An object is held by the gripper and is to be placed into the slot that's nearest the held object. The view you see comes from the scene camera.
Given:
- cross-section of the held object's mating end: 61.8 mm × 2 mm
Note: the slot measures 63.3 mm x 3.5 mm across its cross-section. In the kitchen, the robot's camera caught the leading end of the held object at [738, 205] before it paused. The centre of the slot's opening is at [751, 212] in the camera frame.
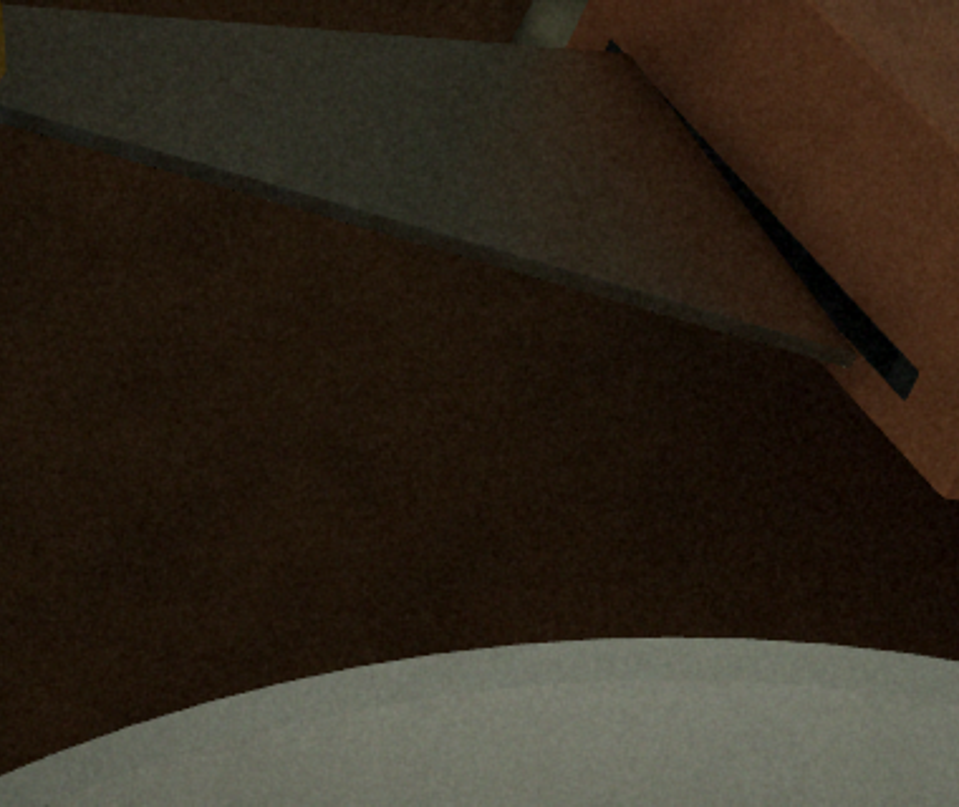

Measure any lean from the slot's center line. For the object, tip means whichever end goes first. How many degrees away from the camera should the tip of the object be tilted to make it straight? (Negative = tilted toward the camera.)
4°
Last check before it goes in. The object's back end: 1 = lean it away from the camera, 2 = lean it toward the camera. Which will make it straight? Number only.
2
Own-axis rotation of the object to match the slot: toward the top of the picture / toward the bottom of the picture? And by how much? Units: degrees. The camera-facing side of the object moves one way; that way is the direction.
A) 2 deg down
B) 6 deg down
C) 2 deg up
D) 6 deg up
C
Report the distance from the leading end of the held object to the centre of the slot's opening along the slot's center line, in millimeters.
2.0 mm
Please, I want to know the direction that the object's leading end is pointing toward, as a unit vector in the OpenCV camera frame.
[0.81, 0.12, 0.57]
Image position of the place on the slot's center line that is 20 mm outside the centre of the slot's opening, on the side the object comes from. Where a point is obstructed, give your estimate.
[615, 190]
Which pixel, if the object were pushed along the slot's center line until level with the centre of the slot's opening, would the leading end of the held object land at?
[751, 207]
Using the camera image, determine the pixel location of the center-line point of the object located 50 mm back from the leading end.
[371, 136]
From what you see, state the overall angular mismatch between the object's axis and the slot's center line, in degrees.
4 deg
